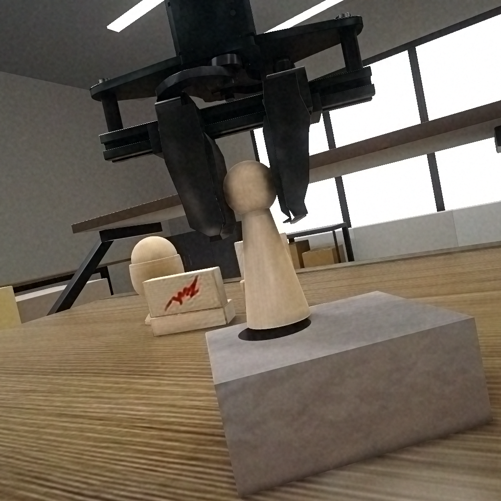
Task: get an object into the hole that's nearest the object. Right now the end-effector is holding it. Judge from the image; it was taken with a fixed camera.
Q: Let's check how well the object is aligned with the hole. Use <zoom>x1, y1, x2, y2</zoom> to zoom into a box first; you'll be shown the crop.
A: <zoom>90, 150, 370, 430</zoom>
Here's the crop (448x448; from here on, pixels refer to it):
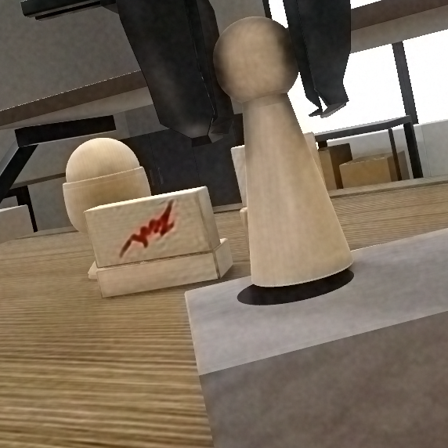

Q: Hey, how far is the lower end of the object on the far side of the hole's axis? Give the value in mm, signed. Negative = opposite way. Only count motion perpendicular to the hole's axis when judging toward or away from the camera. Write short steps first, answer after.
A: Lower end at (302, 271), hole at (295, 285)
Gap along the axis ≈ 0.8 mm
Pushed straight in, it lands at (303, 274)
Its miss has a component of 9.0 px further from the camera
Scale that way ≈ 1.06 px/mm
Offset = 9.0 / 1.06 = 8.5 mm
Answer: 8.5

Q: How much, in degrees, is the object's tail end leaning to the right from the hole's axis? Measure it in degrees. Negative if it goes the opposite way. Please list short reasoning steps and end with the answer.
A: Lower end at (302, 271)
50 mm back along its center line: (256, 61)
If it were straight, that would be at (259, 60)
The difference has a component of 2.6 px to the left
At about 4.33 px/mm, that's 2.6 / 4.33 = 0.6 mm
Its tail end leans asin(0.6 / 50) = 1° that way, so its lower end points to the right
Answer: -1

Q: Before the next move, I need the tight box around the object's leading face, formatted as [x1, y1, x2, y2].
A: [252, 256, 354, 287]

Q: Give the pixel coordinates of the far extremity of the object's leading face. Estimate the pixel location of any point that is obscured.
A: (300, 261)

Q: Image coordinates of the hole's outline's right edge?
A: (353, 273)

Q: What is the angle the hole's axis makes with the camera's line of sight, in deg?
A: 76 degrees

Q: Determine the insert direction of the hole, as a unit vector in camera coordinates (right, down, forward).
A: [0.20, 0.98, 0.05]

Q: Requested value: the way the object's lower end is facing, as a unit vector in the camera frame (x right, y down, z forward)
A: [0.22, 0.98, 0.04]
